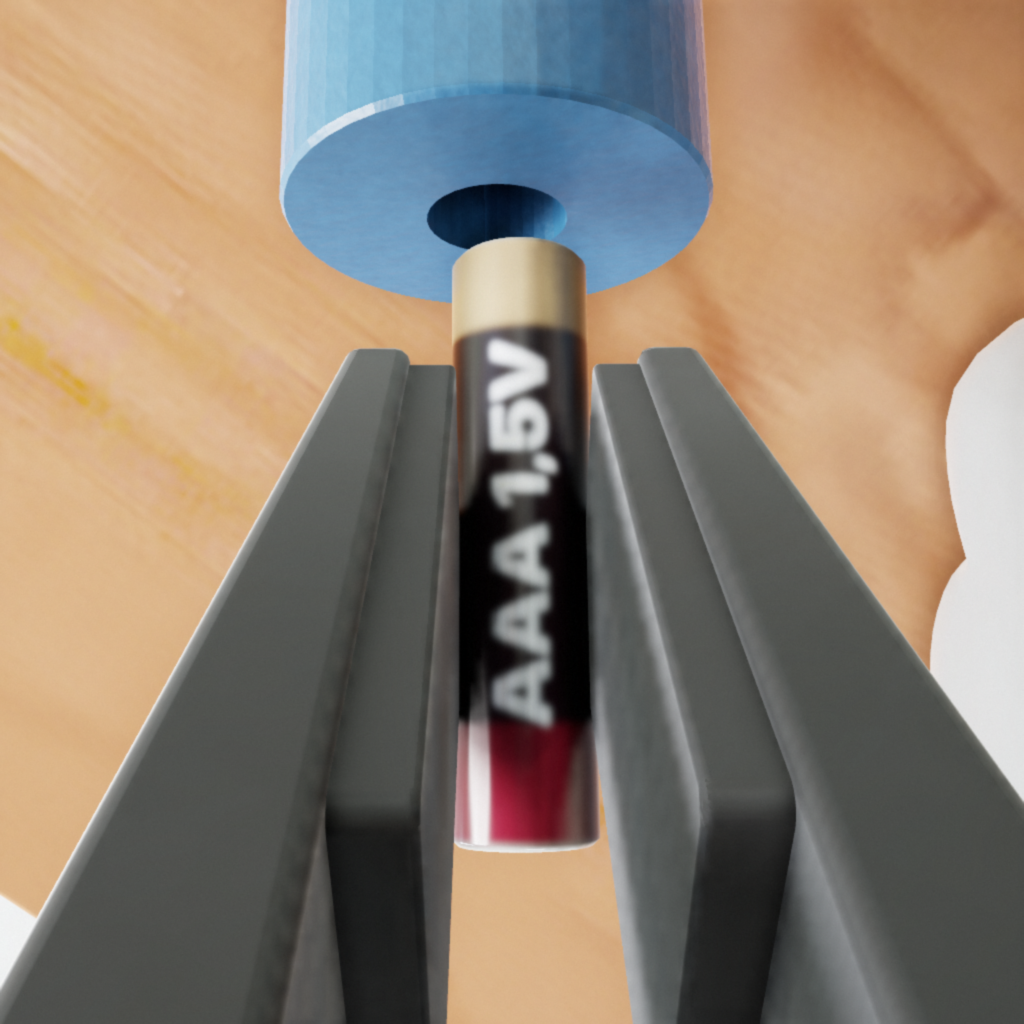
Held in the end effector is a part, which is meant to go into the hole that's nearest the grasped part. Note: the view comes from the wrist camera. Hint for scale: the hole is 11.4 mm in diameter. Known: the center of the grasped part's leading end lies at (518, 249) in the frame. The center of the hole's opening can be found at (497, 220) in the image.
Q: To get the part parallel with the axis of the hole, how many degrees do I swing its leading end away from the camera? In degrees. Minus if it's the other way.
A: 0
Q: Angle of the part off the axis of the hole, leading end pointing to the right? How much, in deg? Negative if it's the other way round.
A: 0
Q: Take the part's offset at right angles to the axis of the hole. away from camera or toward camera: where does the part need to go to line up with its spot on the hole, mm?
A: away from camera, 2.5 mm
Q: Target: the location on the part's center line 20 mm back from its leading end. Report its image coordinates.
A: (521, 499)
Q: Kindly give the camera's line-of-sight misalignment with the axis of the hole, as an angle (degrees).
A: 62
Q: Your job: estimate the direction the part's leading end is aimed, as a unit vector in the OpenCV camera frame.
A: [-0.01, -0.98, 0.20]
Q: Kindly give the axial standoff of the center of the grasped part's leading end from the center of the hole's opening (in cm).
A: 0.38
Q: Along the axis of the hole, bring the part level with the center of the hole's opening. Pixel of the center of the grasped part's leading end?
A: (518, 204)
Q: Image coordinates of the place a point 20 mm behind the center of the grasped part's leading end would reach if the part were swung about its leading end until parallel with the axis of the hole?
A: (522, 498)
